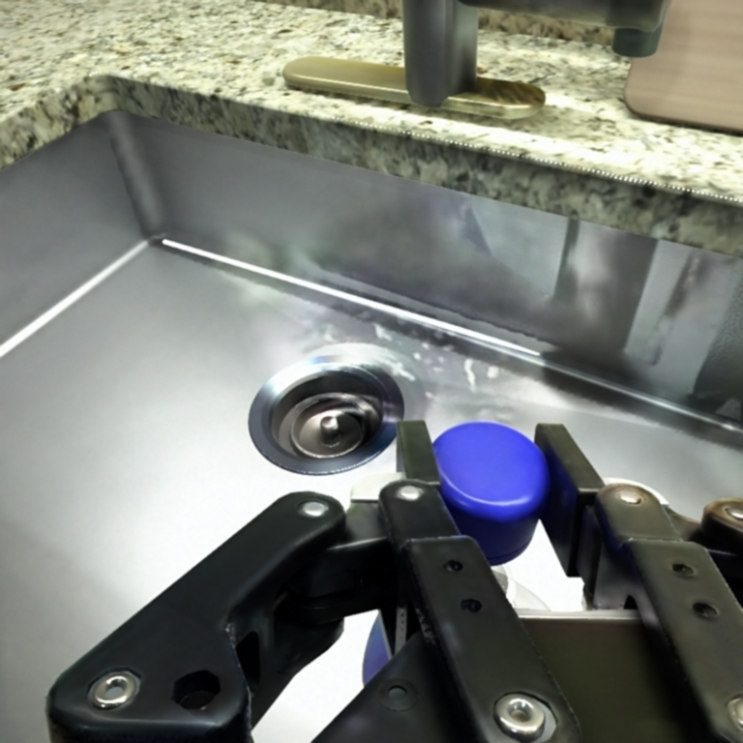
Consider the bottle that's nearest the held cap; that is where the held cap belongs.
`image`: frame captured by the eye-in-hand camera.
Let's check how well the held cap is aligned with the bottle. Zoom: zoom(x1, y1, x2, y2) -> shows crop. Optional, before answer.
zoom(350, 430, 650, 730)
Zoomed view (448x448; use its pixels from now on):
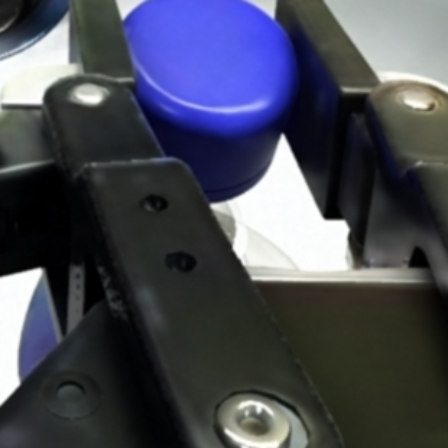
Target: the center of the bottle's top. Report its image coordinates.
(180, 226)
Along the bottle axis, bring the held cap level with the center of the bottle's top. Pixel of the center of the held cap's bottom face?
(182, 213)
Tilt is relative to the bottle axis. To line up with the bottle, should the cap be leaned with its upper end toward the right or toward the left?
Its upper end should be leaned toward the left.
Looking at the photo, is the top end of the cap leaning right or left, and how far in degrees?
Right, 5.2°
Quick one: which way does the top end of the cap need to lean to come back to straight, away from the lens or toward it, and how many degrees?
Toward the lens, 4.4°
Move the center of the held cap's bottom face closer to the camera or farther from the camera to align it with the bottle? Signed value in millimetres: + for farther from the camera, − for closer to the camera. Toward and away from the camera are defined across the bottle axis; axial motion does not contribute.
-2.7
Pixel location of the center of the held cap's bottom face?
(188, 128)
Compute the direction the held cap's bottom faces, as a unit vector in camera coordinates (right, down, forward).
[-0.03, 0.73, 0.68]
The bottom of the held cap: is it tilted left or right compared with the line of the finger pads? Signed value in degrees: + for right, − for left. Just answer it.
-0.2
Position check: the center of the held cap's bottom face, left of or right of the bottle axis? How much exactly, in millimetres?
right, 0.1 mm
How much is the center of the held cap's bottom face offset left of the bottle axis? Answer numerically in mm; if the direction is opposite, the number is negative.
-0.1
